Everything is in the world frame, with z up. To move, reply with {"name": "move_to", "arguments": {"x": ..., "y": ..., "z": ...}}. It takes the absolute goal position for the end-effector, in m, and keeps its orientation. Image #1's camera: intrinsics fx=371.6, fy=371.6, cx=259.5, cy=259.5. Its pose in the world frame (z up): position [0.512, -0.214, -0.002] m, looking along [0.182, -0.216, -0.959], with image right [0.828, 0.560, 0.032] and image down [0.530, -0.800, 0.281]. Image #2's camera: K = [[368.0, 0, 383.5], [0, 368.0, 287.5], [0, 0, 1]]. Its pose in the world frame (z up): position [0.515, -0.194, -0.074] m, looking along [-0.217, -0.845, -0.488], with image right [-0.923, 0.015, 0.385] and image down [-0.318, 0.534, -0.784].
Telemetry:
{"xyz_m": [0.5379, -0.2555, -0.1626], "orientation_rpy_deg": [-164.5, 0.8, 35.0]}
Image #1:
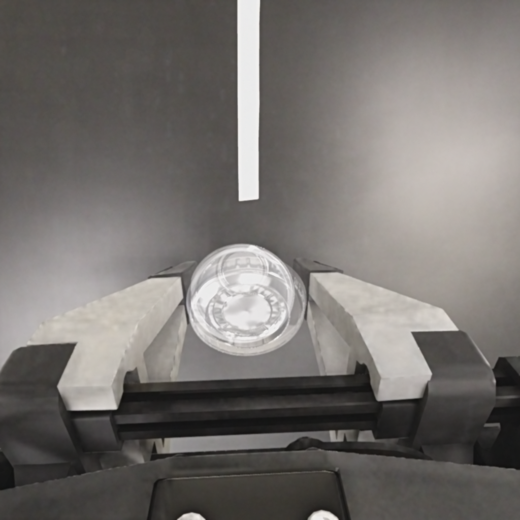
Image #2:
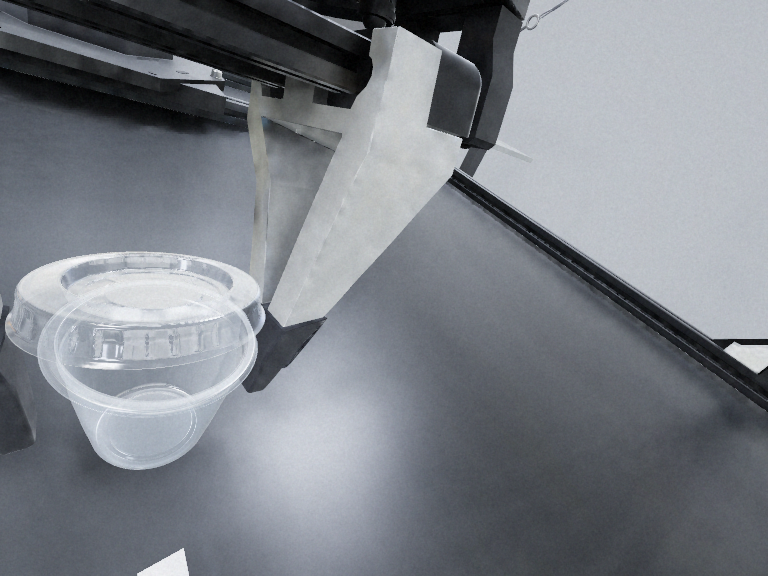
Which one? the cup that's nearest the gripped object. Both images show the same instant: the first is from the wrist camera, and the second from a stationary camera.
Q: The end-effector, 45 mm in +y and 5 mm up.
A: {"name": "move_to", "arguments": {"x": 0.5379, "y": -0.2105, "z": -0.1576}}
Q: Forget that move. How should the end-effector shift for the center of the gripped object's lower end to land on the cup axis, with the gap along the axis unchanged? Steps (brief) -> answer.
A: Now at [0.5379, -0.2555, -0.1626]
Move by [-0.0020, -0.0008, 0.0000]
x: 0.5379 - 0.0020 = 0.5359
y: -0.2555 - 0.0008 = -0.2563
z: -0.1626 + 0.0000 = -0.1626
So: {"name": "move_to", "arguments": {"x": 0.5359, "y": -0.2563, "z": -0.1626}}
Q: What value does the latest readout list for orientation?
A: [-164.5, 0.8, 35.0]
